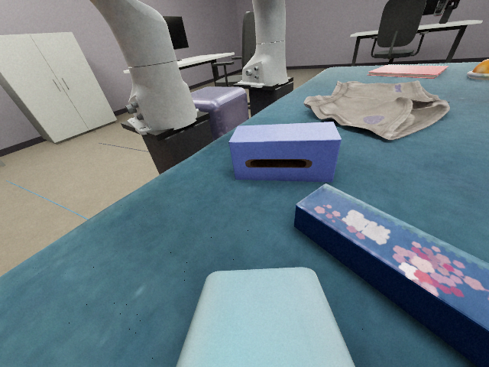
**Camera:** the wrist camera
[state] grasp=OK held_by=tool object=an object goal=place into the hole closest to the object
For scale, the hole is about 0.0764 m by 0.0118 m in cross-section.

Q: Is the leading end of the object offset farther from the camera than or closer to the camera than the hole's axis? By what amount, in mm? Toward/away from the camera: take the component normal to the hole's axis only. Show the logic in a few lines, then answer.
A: Leading end at (259, 271), hole at (277, 163)
Gap along the axis ≈ 163.1 mm
Pushed straight in, it lands at (274, 154)
Its miss has a component of 8.9 px closer to the camera
Scale that way ≈ 0.64 px/mm
Offset = 8.9 / 0.64 = 13.9 mm
Final answer: 13.9 mm closer
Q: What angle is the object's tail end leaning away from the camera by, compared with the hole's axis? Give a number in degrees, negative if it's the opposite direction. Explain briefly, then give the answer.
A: If it were straight, the object would be seen about 63° from end-on
It's seen about 39° from end-on
Its tail end leans 63 - 39 = 24° closer to the camera, so its leading end points farther from the camera
Final answer: -24
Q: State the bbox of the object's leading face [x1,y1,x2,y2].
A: [212, 265, 308, 277]
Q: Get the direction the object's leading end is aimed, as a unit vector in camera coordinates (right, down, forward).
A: [0.05, -0.26, 0.97]
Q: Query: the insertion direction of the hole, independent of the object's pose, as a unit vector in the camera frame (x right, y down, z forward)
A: [0.19, -0.61, 0.77]
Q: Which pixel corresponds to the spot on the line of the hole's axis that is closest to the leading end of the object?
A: (265, 282)
